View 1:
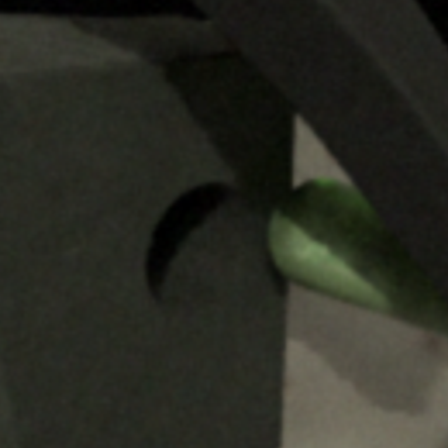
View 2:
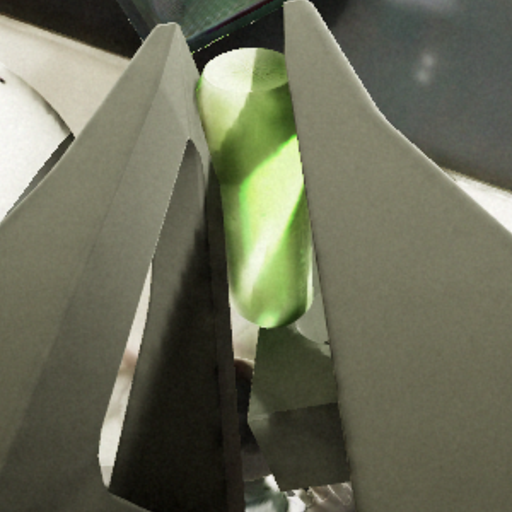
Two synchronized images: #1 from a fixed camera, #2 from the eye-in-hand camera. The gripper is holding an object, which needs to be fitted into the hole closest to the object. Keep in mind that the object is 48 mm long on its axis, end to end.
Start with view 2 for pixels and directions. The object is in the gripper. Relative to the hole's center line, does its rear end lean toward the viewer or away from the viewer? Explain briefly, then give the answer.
If it were straight, the object would be seen about 53° from end-on
It's seen about 40° from end-on
Its rear end leans 53 - 40 = 13° toward the viewer, so its leading end points away from the viewer
Answer: Toward
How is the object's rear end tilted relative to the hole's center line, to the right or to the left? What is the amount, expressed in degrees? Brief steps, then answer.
Leading end at [272, 307]
30 mm back along its center line: [260, 176]
If it were straight, that would be at [216, 160]
The difference has a component of 38.1 px to the right
At about 6.7 px/mm, that's 38.1 / 6.7 = 5.7 mm
Its rear end leans asin(5.7 / 30) = 11° that way, so its leading end points to the left
Answer: Right, 11°
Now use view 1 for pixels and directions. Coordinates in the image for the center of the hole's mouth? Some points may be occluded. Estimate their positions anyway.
[205, 248]
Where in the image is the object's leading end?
[303, 227]
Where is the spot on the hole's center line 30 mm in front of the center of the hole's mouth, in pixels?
[435, 341]
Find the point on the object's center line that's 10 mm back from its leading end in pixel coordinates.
[358, 243]
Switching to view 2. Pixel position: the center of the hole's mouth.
[341, 314]
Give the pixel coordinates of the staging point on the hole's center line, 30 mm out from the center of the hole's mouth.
[297, 171]
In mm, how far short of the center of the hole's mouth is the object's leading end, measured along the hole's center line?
5.1 mm
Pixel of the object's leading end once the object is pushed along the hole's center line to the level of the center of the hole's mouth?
[280, 328]
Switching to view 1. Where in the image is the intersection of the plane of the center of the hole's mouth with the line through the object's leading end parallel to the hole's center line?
[271, 216]
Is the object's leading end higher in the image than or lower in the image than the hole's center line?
Higher
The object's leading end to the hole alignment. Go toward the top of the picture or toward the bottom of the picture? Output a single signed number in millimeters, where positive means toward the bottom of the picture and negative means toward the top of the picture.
6.5
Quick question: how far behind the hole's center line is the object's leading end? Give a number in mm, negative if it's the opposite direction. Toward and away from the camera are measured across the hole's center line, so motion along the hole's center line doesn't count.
9.4
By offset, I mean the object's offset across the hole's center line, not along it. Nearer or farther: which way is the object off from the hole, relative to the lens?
Farther
